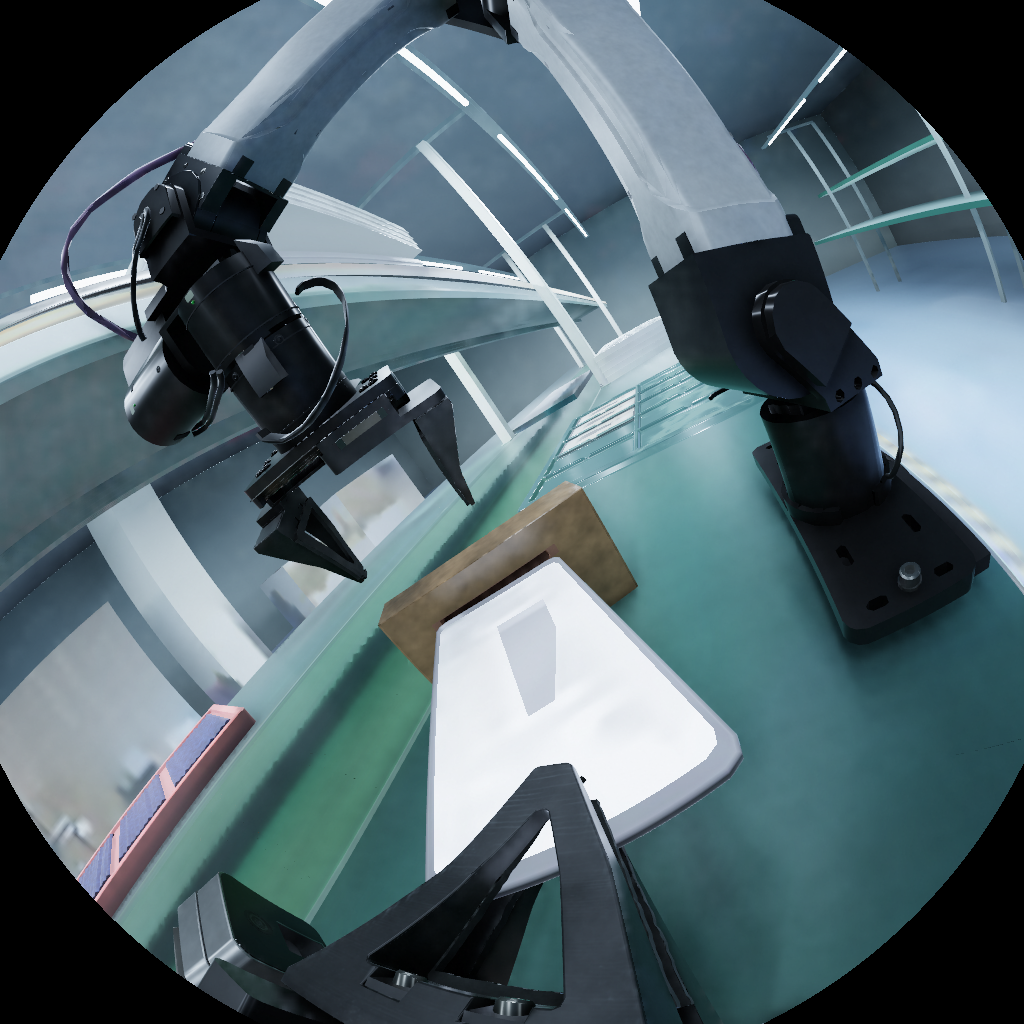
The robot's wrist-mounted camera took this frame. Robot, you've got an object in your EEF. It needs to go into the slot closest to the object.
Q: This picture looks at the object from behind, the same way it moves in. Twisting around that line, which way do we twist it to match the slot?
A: Counterclockwise.
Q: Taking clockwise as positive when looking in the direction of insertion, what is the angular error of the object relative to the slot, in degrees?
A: 2.5°
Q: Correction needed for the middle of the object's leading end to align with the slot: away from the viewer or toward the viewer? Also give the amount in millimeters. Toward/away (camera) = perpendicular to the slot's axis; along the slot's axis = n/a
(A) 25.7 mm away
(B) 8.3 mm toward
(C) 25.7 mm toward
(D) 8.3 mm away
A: D
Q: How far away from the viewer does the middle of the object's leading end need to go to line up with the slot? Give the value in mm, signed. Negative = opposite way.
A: 8.3
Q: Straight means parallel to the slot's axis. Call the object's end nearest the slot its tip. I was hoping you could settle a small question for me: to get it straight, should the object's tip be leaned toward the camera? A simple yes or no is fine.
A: Yes
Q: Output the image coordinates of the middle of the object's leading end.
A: (498, 594)
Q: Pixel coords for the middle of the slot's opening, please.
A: (494, 590)
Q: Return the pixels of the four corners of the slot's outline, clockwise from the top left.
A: (439, 621), (546, 549), (551, 556), (444, 627)
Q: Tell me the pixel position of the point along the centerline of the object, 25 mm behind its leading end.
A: (503, 610)
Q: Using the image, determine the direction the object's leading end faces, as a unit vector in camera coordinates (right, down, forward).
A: [-0.14, -0.15, 0.98]
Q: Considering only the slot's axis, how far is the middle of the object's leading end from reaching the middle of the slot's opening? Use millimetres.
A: 26.8 mm
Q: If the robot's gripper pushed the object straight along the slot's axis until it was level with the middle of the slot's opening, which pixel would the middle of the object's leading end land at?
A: (492, 578)
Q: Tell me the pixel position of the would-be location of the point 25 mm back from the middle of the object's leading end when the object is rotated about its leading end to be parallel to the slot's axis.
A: (504, 612)
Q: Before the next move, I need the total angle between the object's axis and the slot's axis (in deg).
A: 3.2
